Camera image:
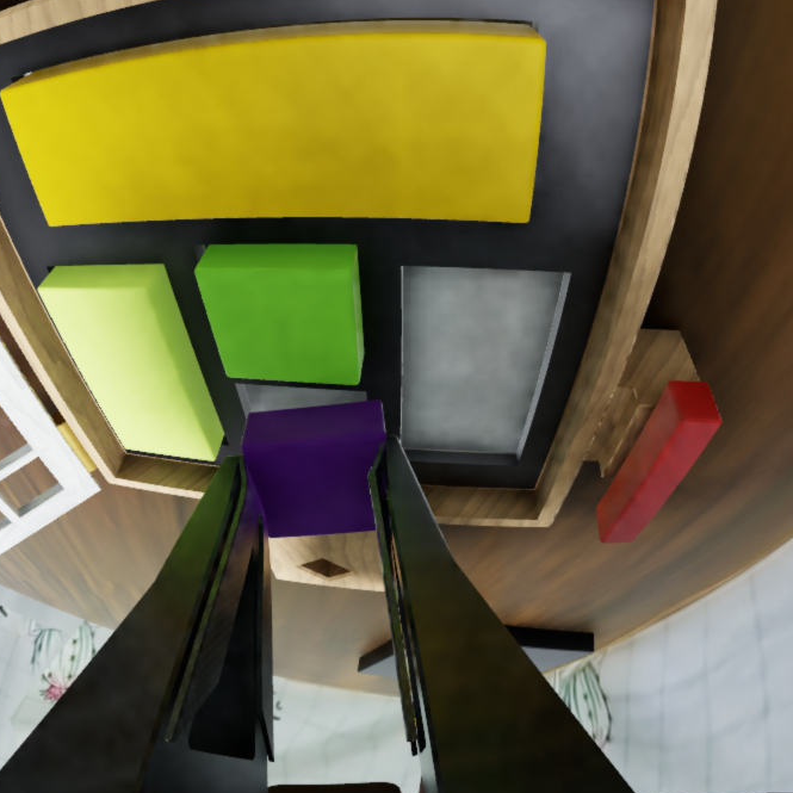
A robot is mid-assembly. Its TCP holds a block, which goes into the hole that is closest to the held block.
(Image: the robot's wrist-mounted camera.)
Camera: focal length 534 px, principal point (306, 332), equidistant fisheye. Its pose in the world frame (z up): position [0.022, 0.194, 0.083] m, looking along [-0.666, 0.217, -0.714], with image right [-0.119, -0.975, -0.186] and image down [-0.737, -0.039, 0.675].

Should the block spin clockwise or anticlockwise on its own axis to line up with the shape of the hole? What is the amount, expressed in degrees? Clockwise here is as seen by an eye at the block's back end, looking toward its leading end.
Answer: clockwise, 4 degrees
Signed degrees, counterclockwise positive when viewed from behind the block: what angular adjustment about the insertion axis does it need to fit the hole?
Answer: -4
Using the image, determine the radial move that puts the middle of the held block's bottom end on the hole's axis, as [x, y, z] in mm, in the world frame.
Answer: [-6.1, 6.4, 0.0]
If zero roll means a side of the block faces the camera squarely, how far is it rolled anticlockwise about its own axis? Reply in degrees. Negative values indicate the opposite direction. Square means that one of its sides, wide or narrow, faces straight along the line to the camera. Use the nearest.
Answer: 9
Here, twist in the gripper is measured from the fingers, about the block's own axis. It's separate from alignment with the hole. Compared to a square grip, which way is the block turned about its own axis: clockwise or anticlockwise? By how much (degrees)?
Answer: clockwise, 1 degree
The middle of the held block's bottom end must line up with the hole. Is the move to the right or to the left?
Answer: left
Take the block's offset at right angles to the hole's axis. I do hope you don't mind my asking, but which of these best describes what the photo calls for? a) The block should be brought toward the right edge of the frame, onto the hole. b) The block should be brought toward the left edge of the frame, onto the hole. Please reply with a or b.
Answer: b
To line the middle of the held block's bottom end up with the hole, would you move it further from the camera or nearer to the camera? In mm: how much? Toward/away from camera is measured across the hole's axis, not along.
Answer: further, 7.4 mm
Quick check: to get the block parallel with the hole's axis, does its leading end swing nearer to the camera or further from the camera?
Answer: nearer
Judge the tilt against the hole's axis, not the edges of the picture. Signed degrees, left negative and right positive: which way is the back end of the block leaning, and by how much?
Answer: +6°
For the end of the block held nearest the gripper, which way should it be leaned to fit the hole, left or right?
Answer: left
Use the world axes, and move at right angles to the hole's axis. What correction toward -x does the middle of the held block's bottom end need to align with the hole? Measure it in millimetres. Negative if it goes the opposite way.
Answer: 6.1
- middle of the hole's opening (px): (306, 428)
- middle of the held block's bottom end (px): (322, 455)
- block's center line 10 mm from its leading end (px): (321, 488)
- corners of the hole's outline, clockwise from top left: (234, 382), (367, 391), (371, 467), (258, 457)
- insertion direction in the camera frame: [0.19, -0.68, 0.71]
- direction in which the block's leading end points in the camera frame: [0.05, -0.47, 0.88]
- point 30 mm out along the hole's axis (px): (279, 541)
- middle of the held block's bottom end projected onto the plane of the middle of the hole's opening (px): (331, 414)
